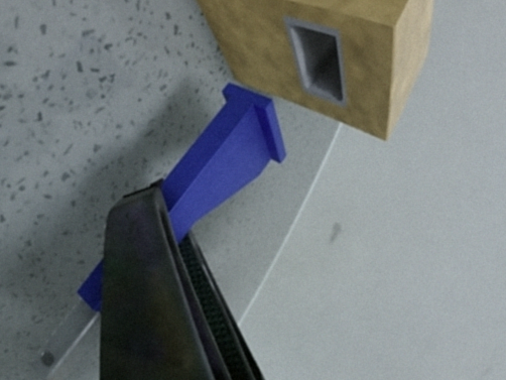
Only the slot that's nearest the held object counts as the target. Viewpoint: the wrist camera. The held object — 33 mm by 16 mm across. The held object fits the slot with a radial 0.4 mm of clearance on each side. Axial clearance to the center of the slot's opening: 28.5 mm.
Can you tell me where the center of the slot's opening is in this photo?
[318, 65]

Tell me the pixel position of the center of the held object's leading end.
[260, 122]

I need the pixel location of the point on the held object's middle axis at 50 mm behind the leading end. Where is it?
[165, 249]

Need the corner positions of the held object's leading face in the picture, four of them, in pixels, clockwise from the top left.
[228, 81], [273, 99], [287, 157], [251, 140]

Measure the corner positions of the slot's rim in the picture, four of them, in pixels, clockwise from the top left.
[288, 23], [335, 36], [343, 102], [305, 87]

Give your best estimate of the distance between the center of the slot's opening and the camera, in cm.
12.7 cm

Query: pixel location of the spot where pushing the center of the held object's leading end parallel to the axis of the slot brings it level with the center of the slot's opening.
[303, 61]

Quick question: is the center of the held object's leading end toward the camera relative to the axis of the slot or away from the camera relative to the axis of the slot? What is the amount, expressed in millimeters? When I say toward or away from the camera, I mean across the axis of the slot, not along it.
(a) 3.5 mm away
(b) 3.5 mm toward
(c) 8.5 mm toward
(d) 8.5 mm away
a

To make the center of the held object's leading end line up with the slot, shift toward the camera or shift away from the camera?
Toward

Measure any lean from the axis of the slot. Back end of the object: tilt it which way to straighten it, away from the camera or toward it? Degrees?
Away from the camera, 3°

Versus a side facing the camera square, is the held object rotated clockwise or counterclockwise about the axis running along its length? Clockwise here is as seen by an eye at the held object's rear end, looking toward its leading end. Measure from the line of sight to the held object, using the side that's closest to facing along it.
Counterclockwise
